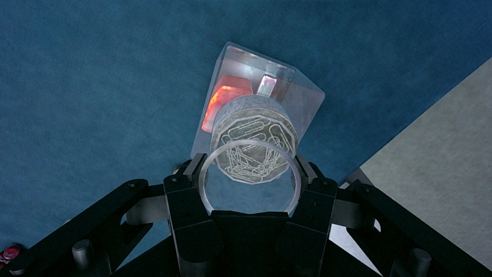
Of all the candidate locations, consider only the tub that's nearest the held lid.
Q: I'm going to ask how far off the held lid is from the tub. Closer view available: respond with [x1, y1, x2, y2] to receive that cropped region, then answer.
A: [180, 80, 350, 250]
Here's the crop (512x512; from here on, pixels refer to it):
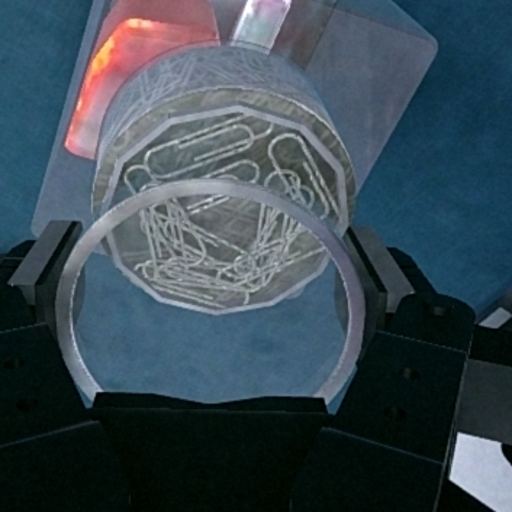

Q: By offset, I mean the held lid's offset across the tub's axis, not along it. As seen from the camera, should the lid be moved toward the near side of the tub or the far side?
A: near

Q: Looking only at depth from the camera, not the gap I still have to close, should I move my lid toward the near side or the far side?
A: Toward the near side.

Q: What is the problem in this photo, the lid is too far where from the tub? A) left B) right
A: A

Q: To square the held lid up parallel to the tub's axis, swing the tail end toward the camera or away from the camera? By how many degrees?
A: away, 11°

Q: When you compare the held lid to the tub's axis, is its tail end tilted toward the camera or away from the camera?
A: toward
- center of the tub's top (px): (225, 220)
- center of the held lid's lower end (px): (209, 295)
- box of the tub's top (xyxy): [101, 106, 349, 314]
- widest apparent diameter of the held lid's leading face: 285 px
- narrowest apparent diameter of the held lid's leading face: 251 px
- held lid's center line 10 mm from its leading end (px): (209, 320)
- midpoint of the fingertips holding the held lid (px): (210, 264)
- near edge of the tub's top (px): (215, 106)
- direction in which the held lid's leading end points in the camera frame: [0.02, -0.33, 0.95]
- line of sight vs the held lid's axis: 29°
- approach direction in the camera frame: [-0.04, -0.50, 0.86]
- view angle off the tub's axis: 34°
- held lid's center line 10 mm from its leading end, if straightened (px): (212, 328)
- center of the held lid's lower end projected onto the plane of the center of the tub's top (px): (207, 266)
